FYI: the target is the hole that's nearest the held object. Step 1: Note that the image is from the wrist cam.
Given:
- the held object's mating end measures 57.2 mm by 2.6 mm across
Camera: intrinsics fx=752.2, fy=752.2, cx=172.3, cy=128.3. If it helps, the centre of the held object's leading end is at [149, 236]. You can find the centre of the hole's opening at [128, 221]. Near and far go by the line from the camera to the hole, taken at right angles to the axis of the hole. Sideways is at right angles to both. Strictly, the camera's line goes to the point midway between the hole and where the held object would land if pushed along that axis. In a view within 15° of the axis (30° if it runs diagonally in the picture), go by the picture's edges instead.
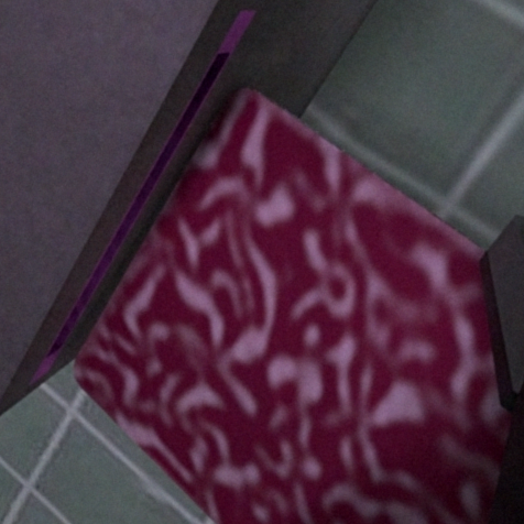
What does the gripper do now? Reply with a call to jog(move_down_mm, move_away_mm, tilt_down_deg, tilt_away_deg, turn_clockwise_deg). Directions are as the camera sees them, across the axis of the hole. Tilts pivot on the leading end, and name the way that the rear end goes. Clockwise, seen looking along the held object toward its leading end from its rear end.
jog(0.4, -8.7, 0, 6, -8)
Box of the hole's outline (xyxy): [44, 49, 232, 360]
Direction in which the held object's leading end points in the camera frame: [-0.73, -0.56, 0.39]
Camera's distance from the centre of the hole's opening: 10.9 cm
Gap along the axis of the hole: 2 mm
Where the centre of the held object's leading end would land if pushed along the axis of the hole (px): [141, 229]
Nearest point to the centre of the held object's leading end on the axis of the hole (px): [137, 228]
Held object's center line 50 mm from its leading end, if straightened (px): [426, 473]
